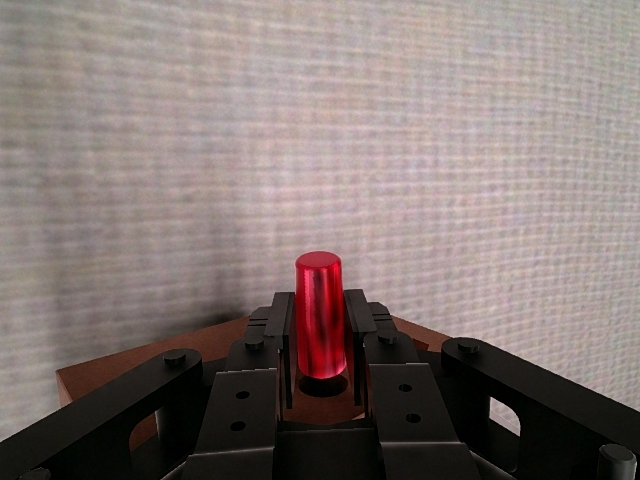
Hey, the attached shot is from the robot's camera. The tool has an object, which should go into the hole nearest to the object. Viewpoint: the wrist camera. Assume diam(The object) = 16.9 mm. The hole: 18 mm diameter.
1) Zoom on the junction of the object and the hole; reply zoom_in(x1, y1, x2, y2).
zoom_in(210, 200, 460, 450)
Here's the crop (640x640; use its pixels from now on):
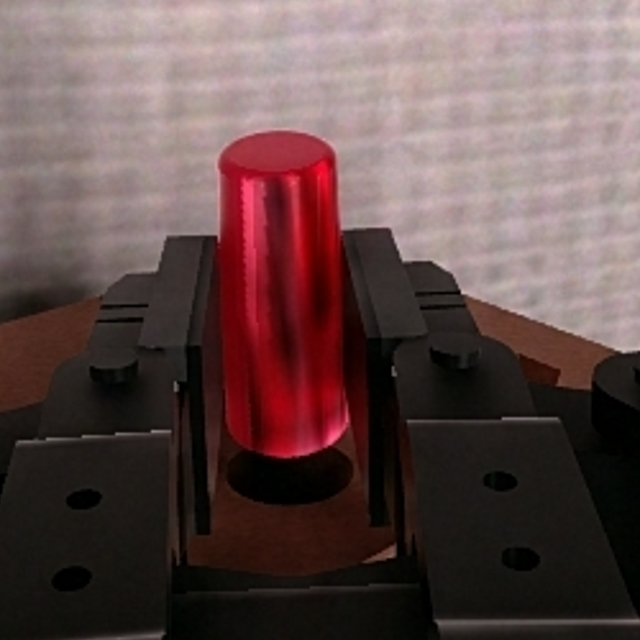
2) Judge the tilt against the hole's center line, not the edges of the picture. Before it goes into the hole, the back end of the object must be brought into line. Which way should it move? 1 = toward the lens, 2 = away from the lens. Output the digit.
2
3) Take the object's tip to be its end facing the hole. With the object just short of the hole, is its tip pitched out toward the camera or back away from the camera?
Back away from the camera
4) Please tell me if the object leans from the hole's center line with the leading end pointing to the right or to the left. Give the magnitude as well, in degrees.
Right, 1 degree
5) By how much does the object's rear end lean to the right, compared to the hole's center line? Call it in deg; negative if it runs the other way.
-1
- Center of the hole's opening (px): (289, 470)
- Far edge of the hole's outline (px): (288, 439)
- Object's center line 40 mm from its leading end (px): (277, 159)
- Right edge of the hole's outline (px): (354, 469)
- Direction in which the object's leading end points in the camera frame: [0.03, 0.93, 0.37]
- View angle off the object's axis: 53 degrees
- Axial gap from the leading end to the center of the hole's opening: 6.8 mm
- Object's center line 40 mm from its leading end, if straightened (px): (281, 141)
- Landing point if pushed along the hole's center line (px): (288, 462)
